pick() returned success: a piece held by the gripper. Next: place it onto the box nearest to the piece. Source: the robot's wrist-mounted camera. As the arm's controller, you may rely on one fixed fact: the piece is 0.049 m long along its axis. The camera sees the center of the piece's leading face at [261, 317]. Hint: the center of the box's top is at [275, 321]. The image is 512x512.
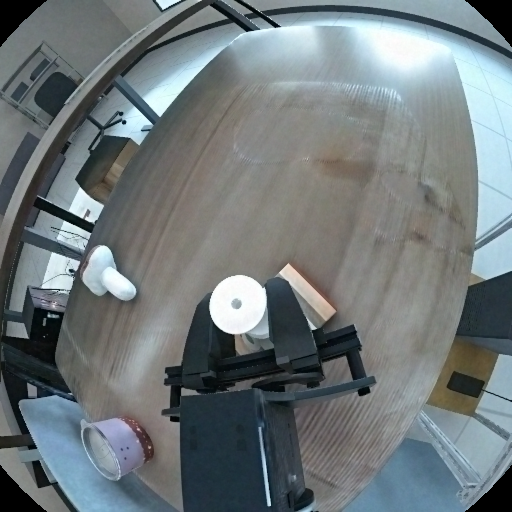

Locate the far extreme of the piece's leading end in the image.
[241, 316]
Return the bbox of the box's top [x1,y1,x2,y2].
[219, 261, 338, 379]
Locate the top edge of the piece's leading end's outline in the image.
[262, 295]
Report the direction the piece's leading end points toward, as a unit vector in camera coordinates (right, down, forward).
[0.28, 0.38, 0.88]
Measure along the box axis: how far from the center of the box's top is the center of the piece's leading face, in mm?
Unclear when looking along the axis: about 0 to 7 mm. A side view would settle it.
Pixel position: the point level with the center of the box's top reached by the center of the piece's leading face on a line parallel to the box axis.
[263, 317]
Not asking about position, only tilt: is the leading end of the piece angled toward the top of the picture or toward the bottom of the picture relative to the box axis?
Down
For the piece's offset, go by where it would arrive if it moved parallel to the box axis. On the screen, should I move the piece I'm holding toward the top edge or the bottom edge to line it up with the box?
bottom
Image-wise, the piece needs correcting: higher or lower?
Lower
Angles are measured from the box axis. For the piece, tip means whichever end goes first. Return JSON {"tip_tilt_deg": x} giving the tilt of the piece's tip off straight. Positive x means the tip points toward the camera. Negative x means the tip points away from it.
{"tip_tilt_deg": -3}
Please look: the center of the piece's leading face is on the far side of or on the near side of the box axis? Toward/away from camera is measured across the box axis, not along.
Far side
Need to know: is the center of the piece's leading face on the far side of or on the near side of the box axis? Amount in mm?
Far side, 8.6 mm
